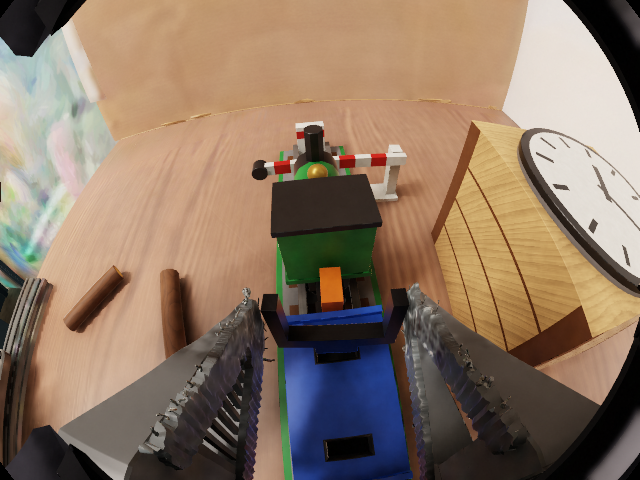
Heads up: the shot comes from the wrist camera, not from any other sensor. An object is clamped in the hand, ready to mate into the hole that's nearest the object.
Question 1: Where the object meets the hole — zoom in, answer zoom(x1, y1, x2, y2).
zoom(290, 280, 400, 390)
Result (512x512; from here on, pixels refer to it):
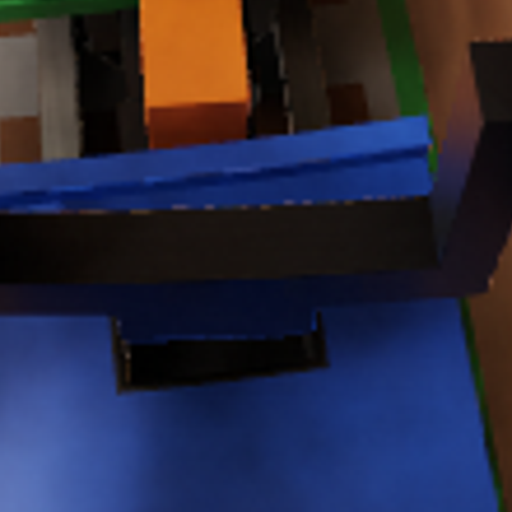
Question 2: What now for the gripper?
Tilt the object's upper end 8 degrees toward the bottom of the picture, pivoting on its bottom. Turn it 5 degrees counterclockwise, as seen from its upper end. Then guide it straight in.
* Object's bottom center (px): (216, 311)
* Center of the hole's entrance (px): (217, 332)
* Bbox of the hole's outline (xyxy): [117, 279, 318, 384]
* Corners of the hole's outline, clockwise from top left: (117, 302), (306, 279), (318, 360), (125, 384)
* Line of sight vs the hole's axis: 14 degrees
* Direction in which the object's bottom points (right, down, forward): [0.07, 0.72, 0.70]
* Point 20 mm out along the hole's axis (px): (219, 285)
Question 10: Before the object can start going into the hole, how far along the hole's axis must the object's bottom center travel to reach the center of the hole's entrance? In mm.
Can't tell exactly from nearly end-on: probably 5 to 21 mm. A side view would settle it.
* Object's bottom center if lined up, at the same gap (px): (218, 311)
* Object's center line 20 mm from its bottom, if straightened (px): (218, 257)
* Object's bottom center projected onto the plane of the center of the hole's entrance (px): (215, 332)
